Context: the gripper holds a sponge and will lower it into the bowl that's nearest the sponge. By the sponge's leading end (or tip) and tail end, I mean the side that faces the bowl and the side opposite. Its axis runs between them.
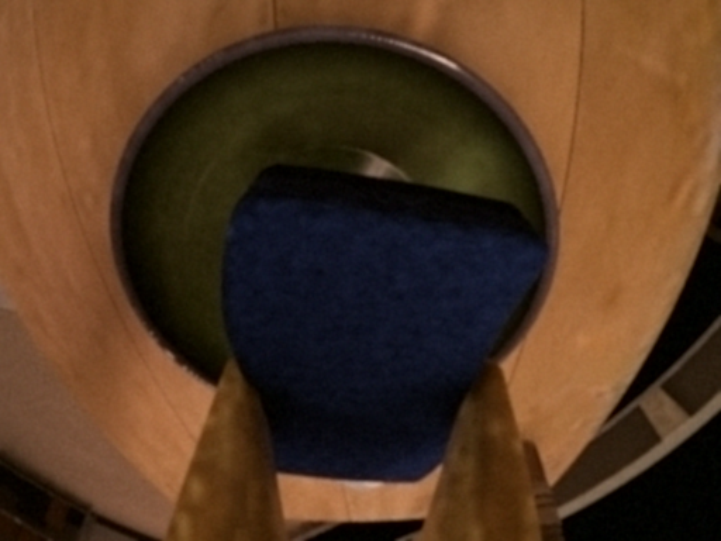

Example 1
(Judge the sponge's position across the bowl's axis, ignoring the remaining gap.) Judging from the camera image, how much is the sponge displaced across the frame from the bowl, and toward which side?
15 mm toward the right

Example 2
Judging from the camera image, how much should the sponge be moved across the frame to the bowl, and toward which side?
15 mm toward the left

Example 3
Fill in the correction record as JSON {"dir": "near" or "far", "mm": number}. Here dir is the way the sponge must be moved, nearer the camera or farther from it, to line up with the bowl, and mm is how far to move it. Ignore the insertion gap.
{"dir": "far", "mm": 10}

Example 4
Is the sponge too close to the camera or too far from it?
Too close
